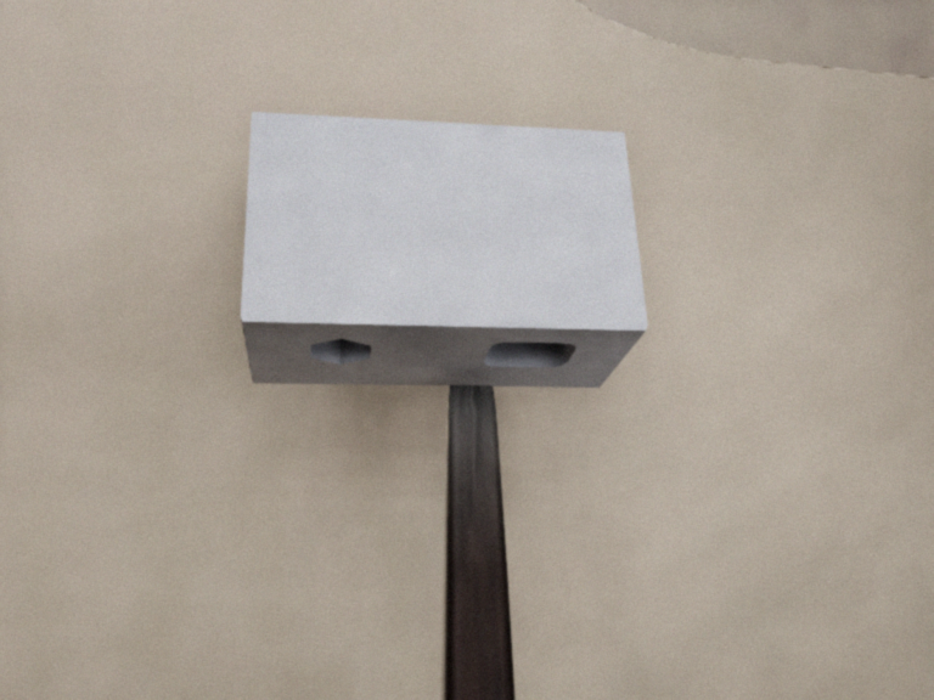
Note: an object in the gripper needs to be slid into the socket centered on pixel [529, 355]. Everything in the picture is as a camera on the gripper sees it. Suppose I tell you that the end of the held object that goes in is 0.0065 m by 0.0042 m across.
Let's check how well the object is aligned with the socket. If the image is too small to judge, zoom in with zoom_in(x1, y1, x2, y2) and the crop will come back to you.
zoom_in(290, 330, 660, 700)
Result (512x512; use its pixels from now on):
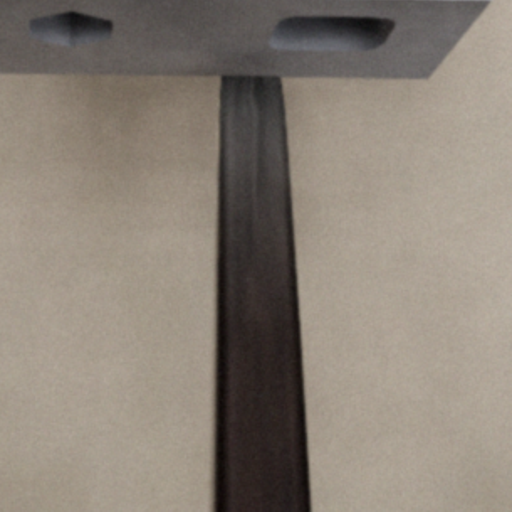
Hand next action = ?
Swing the object's tail end 2.5° closer to the camera, pivoting on its leading end. Shift the object 0.7 cm right and 0.5 cm closer to the camera. Then guide it straight in.
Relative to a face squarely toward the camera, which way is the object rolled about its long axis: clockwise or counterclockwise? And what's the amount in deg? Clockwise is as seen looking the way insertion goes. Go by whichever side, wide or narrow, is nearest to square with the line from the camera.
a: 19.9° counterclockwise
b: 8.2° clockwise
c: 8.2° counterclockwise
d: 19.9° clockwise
b
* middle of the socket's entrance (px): (331, 34)
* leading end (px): (251, 76)
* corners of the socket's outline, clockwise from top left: (280, 15), (400, 18), (378, 51), (265, 49)
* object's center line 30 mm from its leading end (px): (258, 436)
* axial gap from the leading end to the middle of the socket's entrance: 0.2 cm
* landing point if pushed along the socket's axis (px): (250, 59)
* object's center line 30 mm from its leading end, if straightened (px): (266, 435)
